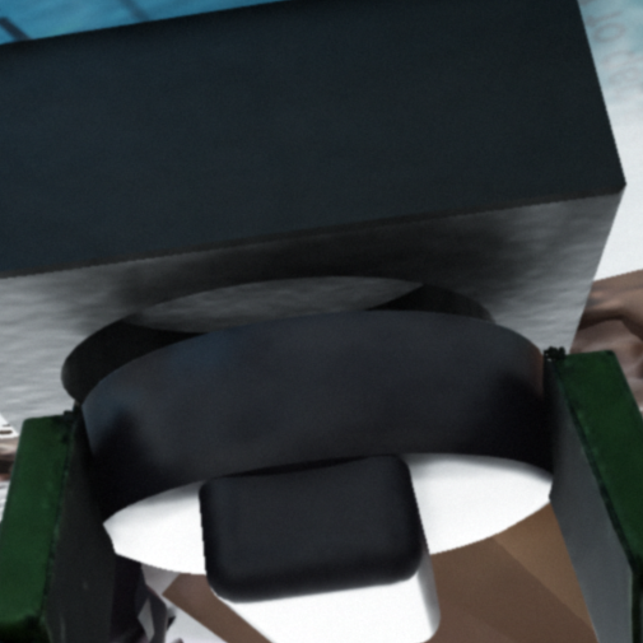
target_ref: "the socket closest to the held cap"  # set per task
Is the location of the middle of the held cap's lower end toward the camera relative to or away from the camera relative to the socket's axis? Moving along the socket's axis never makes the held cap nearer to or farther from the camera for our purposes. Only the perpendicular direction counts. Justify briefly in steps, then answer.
Leading end at (310, 396), socket at (278, 364)
Gap along the axis ≈ 8.7 mm
Pushed straight in, it lands at (302, 335)
Its miss has a component of 25.4 px toward the camera
Scale that way ≈ 2.39 px/mm
Offset = 25.4 / 2.39 = 10.6 mm
Answer: toward
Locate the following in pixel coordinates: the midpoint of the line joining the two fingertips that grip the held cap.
(316, 435)
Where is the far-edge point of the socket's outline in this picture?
(287, 425)
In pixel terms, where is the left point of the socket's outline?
(64, 389)
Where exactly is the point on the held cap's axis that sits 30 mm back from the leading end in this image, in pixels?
(340, 627)
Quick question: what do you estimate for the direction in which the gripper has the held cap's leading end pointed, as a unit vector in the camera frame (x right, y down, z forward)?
[-0.08, -0.89, 0.45]
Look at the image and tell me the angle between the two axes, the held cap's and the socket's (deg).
0°
